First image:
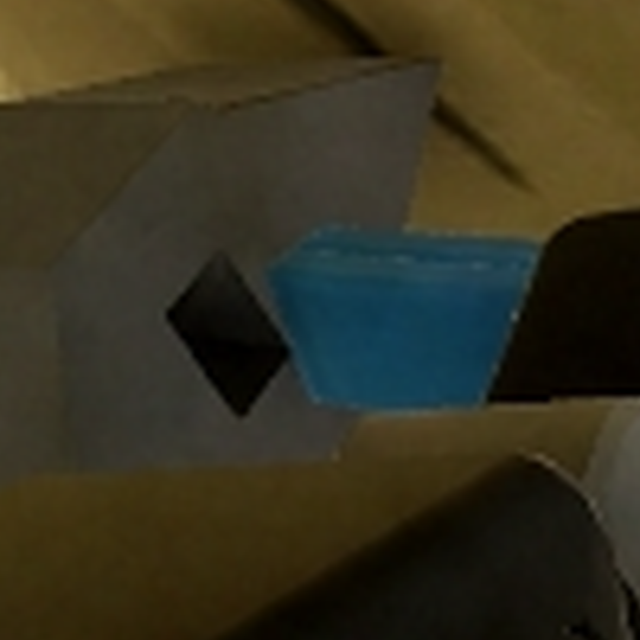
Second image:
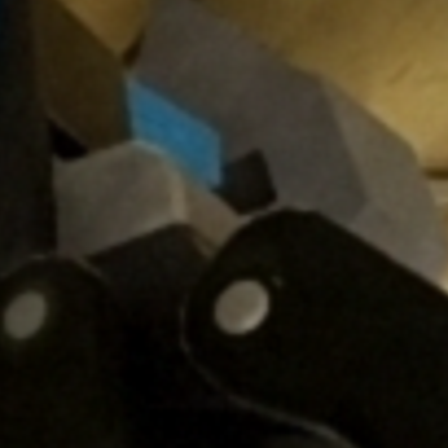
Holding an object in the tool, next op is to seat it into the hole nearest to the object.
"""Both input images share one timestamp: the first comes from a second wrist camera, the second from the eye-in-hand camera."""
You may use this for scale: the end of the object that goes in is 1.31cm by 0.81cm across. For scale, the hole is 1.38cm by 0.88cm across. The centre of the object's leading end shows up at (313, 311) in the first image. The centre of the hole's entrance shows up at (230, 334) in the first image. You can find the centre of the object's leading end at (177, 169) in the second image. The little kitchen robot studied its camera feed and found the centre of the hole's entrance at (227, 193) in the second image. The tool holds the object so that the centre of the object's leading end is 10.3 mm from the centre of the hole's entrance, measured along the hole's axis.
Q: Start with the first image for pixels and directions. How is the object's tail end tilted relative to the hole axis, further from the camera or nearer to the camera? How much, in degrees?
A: 0°
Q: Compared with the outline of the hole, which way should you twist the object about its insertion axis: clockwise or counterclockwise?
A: Twist it counterclockwise.
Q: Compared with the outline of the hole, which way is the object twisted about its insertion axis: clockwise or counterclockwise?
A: It's twisted clockwise.
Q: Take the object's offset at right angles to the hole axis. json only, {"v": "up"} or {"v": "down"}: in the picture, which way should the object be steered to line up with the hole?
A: {"v": "down"}
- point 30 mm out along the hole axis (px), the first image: (491, 366)
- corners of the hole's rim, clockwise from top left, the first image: (221, 244), (292, 351), (239, 423), (163, 315)
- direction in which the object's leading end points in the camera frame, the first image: [-0.76, 0.04, 0.65]
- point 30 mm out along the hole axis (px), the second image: (117, 135)
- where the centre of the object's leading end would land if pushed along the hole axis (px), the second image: (212, 187)
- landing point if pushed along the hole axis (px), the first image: (233, 303)
